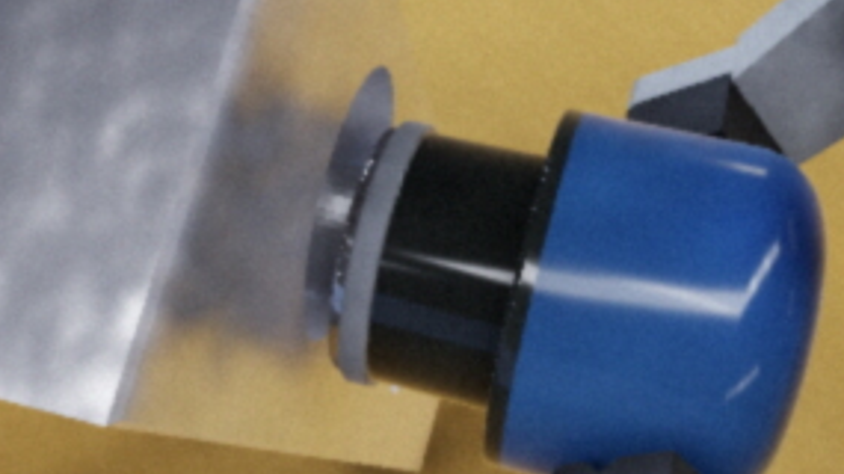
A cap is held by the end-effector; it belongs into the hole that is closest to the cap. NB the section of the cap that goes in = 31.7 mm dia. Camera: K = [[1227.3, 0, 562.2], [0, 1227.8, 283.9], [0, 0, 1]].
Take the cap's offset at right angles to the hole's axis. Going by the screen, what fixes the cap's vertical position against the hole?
Bring it higher
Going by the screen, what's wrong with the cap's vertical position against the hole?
It's low
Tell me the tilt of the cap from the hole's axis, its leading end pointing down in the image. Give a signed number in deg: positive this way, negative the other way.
1
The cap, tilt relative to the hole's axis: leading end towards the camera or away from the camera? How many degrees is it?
Away, 1°
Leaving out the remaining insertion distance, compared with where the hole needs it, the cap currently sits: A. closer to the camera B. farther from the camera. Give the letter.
B
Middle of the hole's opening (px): [352, 204]
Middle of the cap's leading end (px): [366, 247]
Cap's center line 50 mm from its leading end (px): [779, 345]
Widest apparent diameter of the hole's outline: 283 px
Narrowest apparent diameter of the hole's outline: 60 px
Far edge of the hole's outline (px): [377, 213]
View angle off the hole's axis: 78°
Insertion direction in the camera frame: [-0.97, -0.25, 0.03]
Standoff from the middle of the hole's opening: 2.2 mm
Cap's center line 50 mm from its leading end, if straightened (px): [777, 353]
